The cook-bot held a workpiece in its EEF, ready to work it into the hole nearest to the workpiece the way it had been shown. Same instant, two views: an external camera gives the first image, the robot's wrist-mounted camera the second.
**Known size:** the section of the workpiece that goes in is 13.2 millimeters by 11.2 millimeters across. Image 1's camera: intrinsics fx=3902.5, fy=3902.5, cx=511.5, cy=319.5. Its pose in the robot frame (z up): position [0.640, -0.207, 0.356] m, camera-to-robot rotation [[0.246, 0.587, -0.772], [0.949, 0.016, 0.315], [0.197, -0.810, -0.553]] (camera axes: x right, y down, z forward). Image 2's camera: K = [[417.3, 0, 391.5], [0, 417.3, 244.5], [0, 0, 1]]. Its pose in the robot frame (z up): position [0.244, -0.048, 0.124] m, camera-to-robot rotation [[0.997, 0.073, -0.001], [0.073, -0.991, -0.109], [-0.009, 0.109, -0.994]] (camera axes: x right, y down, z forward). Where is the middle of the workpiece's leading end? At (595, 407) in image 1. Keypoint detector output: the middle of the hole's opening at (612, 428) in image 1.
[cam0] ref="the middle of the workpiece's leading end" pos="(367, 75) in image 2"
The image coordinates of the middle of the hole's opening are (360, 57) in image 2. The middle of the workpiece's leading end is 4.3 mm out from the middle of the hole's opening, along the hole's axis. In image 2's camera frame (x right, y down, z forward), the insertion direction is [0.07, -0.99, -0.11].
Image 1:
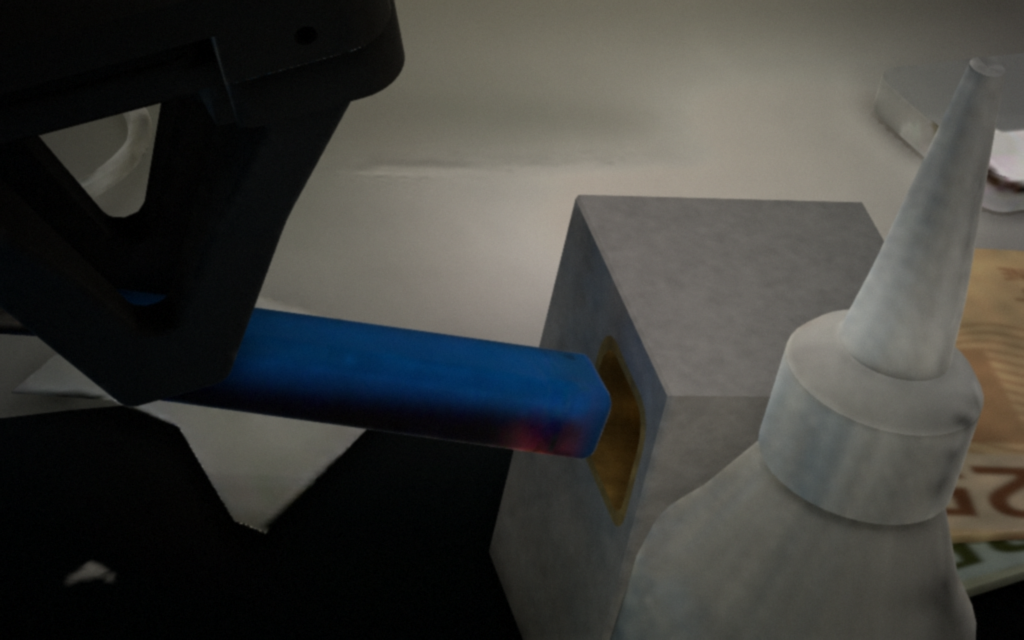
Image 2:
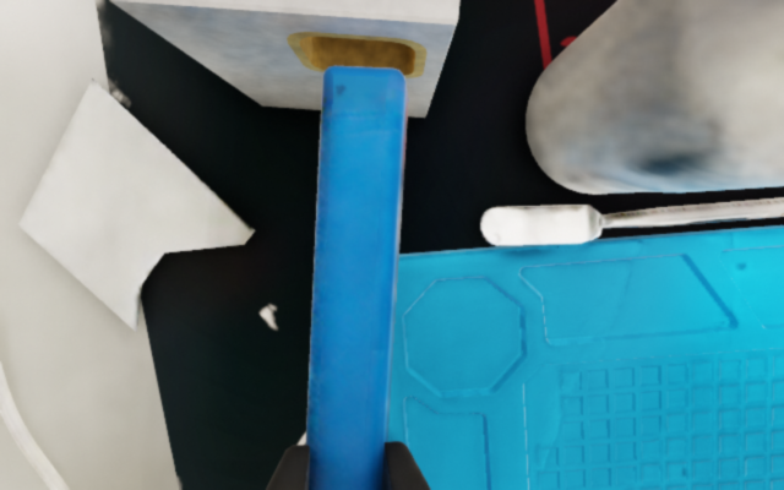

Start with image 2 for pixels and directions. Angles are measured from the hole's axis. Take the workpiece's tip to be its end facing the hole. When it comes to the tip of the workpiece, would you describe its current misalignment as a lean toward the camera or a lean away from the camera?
Away
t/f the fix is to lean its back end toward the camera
false
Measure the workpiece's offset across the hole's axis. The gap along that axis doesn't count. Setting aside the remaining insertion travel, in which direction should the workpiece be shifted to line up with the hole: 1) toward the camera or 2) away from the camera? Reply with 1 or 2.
2
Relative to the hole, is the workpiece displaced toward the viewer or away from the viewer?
Toward the viewer
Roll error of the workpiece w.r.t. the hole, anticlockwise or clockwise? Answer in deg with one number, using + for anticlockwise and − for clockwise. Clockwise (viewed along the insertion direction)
+5.8
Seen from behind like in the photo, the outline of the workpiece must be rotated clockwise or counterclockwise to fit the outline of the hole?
clockwise
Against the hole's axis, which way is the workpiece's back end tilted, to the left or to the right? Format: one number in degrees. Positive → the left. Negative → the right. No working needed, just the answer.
-0.5
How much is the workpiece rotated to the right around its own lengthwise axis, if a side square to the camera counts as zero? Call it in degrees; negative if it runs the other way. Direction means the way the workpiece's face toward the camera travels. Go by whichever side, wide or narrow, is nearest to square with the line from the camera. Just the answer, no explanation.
-10.8
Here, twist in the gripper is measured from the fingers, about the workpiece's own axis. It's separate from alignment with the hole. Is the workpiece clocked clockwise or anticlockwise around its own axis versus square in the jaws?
Anticlockwise
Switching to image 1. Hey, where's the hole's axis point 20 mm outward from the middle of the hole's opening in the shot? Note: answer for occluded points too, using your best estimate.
(475, 427)
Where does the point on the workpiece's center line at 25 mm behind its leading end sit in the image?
(429, 384)
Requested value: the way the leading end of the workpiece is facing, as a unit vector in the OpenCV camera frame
[0.90, 0.13, 0.42]
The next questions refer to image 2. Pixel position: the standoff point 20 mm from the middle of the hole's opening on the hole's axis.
(352, 174)
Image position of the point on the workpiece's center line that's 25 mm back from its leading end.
(359, 228)
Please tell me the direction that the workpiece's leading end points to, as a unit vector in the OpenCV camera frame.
[0.05, -1.00, 0.05]
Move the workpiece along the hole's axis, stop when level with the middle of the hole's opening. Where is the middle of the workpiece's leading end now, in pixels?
(369, 48)
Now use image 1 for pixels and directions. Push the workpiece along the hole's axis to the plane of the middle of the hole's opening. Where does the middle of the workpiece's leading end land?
(624, 407)
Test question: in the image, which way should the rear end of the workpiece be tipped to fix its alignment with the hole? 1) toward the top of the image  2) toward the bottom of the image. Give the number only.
2
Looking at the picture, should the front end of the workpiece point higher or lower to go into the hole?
higher
